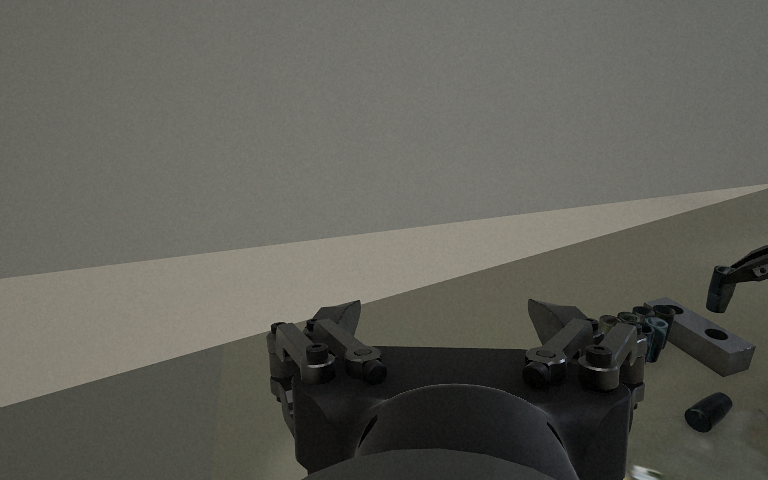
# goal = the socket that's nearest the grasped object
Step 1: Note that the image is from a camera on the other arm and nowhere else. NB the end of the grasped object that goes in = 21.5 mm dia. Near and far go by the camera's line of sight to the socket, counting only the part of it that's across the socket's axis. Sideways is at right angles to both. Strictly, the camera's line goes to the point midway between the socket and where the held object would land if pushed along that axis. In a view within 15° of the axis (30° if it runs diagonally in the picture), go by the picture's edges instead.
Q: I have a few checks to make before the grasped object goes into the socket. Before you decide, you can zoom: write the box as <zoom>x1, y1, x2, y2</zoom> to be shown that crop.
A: <zoom>640, 260, 760, 380</zoom>
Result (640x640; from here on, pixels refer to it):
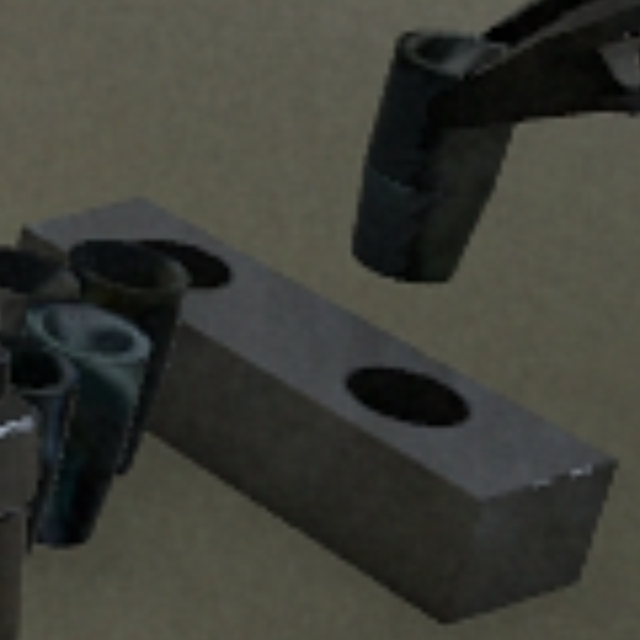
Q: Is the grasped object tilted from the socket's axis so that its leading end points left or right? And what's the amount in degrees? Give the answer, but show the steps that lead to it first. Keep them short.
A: Leading end at (402, 261)
50 mm back along its center line: (461, 63)
If it were straight, that would be at (458, 61)
The difference has a component of 3.7 px right
At about 5.91 px/mm, that's 3.7 / 5.91 = 0.6 mm
Its rear end leans asin(0.6 / 50) = 1° that way, so its leading end points left
Answer: left, 1°
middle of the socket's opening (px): (406, 396)
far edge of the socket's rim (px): (413, 372)
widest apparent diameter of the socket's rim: 127 px
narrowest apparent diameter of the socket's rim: 50 px
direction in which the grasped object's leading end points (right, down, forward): [0.06, 0.91, 0.41]
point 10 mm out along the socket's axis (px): (417, 358)
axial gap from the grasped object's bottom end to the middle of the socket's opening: 26.4 mm
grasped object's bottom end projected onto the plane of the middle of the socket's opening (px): (373, 360)
